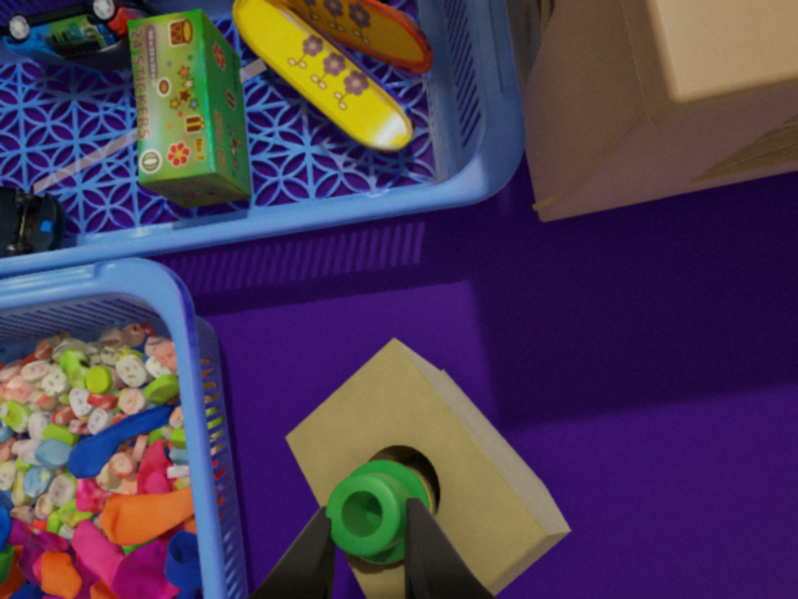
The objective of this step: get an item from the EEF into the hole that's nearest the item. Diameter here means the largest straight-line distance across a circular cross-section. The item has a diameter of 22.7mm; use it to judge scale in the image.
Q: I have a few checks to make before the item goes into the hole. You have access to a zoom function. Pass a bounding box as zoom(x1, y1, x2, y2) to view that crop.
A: zoom(220, 339, 480, 599)
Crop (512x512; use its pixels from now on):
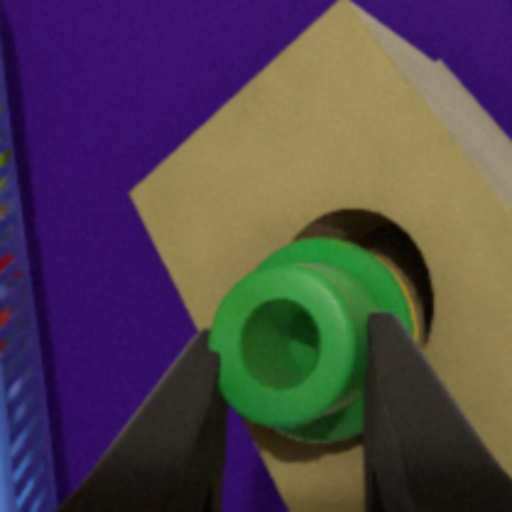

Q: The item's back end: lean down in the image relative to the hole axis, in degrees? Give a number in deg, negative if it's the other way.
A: 2

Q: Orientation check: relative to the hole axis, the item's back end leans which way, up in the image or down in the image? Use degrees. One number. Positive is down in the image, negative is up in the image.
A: 2

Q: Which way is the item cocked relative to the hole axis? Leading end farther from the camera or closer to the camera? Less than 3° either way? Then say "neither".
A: farther
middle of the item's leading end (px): (332, 333)
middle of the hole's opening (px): (348, 302)
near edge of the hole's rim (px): (433, 307)
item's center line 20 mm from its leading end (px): (302, 339)
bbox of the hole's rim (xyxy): [270, 208, 433, 403]
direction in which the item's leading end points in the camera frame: [0.15, 0.36, 0.92]
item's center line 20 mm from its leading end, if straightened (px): (255, 331)
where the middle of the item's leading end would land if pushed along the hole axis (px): (347, 334)
